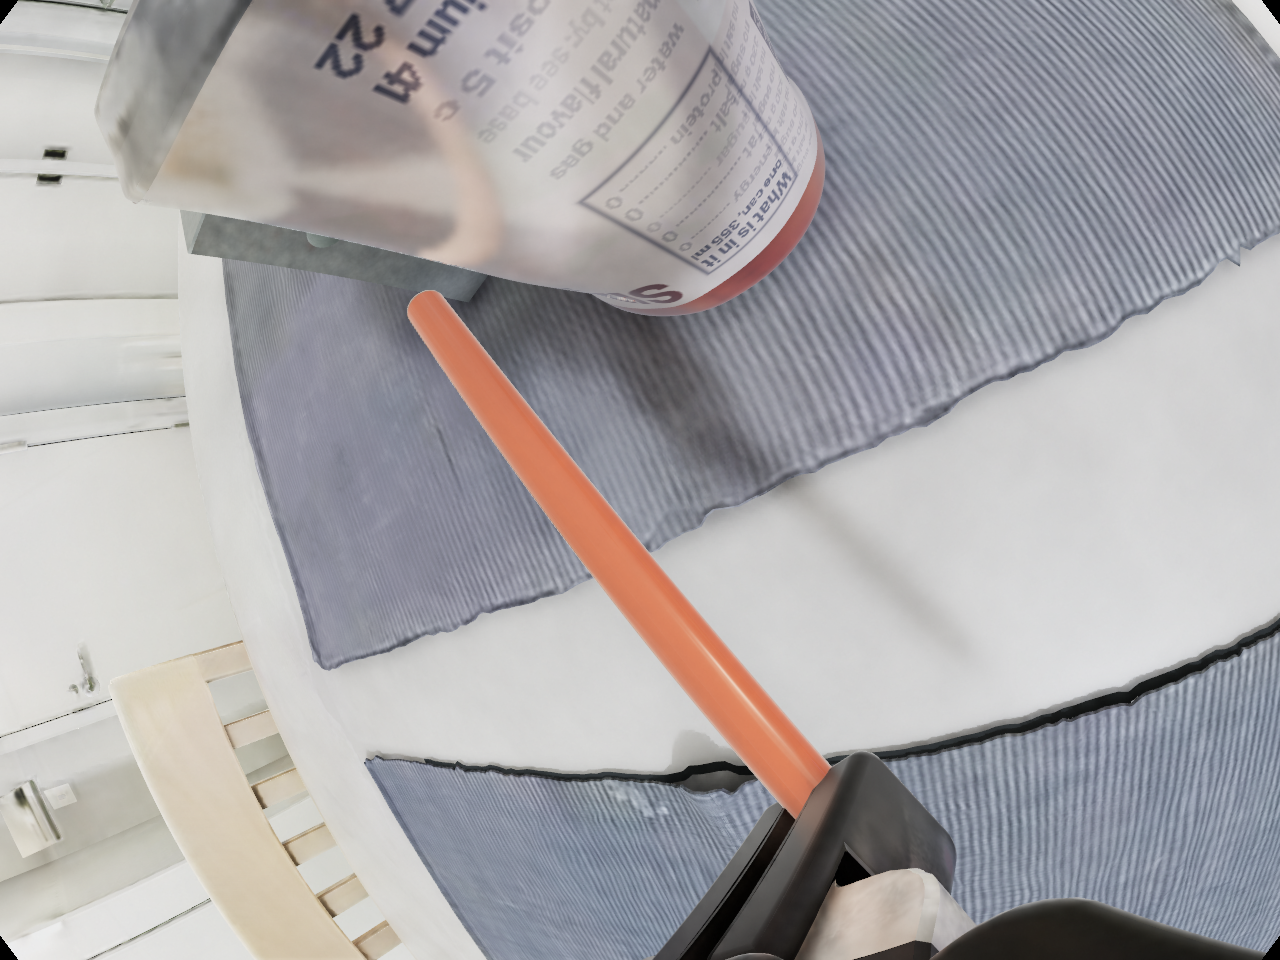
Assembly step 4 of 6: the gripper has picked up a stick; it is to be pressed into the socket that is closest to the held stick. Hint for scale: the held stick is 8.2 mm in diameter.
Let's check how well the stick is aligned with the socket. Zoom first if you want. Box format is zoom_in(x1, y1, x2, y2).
zoom_in(270, 120, 550, 400)
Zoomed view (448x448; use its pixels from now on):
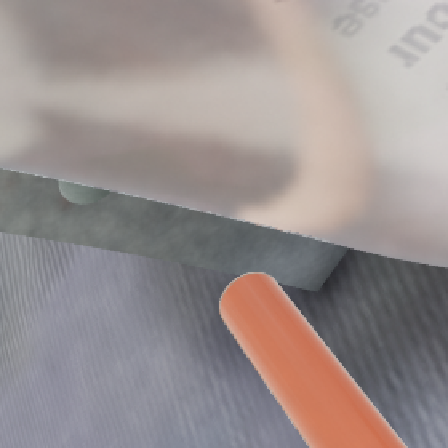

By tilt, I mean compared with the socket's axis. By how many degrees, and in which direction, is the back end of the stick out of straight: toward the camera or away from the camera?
9.5°, toward the camera

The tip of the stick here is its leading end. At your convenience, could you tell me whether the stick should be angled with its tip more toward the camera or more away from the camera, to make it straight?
Toward

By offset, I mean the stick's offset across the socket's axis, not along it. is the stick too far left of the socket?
no

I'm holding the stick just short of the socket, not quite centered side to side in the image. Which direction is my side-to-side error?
Rightward.

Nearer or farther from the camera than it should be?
farther

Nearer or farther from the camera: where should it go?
nearer
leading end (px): (248, 299)
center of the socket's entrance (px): (92, 173)
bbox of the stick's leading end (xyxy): [218, 270, 277, 326]
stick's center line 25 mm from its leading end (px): (335, 418)
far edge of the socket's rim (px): (106, 195)
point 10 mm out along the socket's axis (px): (112, 209)
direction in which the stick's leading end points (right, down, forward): [-0.61, -0.70, 0.37]
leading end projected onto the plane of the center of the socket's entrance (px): (150, 158)
